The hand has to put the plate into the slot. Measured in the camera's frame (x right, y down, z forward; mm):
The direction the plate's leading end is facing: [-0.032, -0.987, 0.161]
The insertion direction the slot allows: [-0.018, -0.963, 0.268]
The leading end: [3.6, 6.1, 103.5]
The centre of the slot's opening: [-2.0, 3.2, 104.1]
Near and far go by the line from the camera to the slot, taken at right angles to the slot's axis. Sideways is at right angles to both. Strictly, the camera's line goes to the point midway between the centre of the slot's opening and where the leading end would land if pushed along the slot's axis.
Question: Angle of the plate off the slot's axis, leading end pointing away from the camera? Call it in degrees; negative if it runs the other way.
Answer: -6

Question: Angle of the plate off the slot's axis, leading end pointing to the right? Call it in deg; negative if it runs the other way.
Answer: -1

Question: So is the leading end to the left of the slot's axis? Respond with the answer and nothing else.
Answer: no

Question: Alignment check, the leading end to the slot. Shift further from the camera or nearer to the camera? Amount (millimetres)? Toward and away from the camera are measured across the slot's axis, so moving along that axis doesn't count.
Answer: nearer, 0.3 mm
